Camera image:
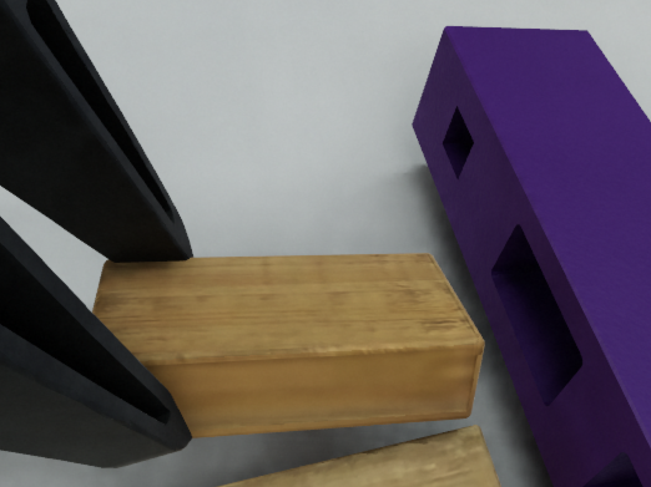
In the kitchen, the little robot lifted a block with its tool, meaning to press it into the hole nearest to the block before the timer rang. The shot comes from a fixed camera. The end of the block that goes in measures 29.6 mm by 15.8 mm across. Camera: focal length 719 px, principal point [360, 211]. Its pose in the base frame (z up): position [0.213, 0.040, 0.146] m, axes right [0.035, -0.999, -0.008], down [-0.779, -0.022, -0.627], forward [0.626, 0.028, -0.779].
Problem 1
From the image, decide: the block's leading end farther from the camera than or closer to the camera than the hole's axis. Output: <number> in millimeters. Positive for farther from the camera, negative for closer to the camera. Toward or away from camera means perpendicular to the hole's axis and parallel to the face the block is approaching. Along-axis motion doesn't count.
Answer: -1
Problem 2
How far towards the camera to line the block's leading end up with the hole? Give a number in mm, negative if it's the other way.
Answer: -1
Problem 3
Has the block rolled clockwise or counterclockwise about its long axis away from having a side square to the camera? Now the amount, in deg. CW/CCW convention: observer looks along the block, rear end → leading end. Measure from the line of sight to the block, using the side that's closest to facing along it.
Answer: 35° clockwise
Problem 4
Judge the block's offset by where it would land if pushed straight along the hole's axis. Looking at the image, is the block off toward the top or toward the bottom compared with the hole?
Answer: It's off toward the bottom of the image.
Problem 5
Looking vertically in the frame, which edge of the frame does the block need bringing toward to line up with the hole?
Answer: The top edge
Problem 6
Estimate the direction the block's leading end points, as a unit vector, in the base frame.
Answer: [0.18, -0.97, -0.18]
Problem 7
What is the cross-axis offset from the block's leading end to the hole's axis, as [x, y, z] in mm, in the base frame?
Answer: [1.6, 0.4, 0.2]
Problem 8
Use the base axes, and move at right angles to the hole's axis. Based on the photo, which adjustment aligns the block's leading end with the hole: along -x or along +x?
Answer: +x
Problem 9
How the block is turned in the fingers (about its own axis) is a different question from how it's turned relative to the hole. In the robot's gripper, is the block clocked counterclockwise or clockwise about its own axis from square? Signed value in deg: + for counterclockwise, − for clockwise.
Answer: 24
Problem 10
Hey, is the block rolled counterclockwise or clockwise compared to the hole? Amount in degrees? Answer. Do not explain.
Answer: 24° counterclockwise
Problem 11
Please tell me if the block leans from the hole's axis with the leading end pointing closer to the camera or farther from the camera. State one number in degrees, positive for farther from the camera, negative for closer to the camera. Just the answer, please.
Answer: -4
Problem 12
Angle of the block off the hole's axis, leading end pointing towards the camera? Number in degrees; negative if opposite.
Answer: 4
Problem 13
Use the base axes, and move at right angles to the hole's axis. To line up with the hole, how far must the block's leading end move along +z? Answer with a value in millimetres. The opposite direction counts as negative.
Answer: 0
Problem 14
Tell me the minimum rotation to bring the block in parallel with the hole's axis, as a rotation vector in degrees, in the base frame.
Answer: [2, 0, 4]
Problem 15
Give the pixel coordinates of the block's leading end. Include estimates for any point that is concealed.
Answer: [451, 329]
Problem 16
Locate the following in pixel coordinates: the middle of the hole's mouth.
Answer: [531, 312]
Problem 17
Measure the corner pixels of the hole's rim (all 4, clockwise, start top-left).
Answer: [518, 221], [585, 363], [546, 409], [489, 272]
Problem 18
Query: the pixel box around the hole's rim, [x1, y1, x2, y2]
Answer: [489, 221, 585, 409]
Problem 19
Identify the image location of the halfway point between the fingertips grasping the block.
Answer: [164, 341]
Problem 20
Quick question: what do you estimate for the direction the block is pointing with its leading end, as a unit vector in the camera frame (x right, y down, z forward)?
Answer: [0.97, 0.00, 0.22]
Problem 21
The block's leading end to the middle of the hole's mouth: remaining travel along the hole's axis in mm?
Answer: 17 mm
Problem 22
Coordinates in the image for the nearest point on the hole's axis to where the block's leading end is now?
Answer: [448, 321]
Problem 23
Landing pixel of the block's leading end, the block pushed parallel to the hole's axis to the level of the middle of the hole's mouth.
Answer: [534, 320]
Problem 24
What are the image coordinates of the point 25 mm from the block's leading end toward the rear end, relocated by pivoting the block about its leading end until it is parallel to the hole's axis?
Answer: [313, 343]
